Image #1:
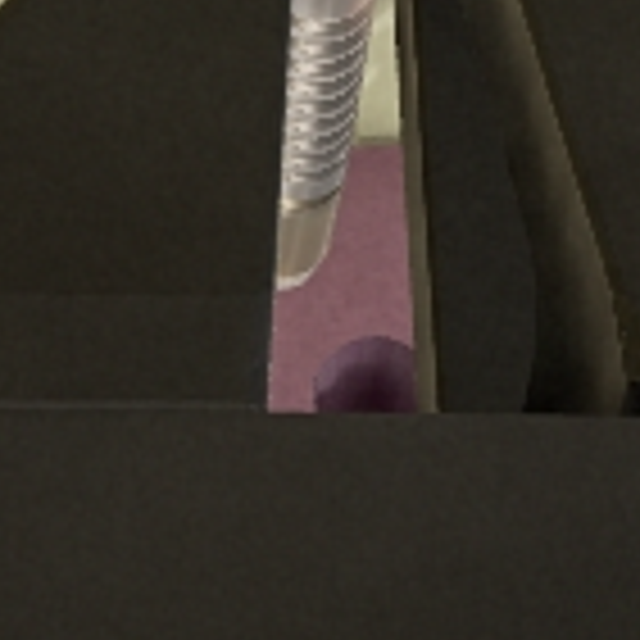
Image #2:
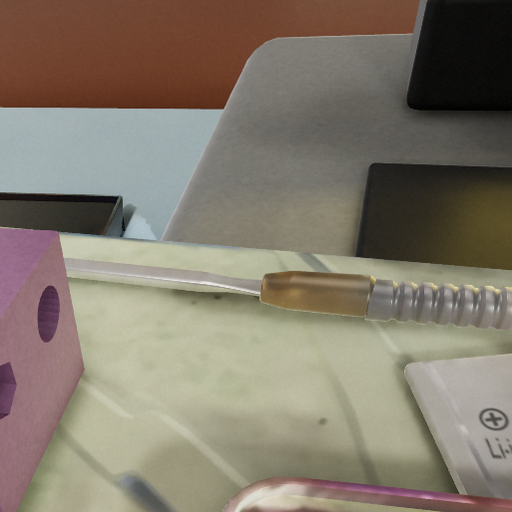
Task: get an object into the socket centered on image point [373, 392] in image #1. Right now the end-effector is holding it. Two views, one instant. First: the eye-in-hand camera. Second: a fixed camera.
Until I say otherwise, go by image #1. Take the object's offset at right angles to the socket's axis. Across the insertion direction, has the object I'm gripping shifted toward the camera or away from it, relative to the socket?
It has shifted toward the camera.

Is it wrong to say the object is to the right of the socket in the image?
Yes

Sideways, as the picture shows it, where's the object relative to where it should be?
Too far left
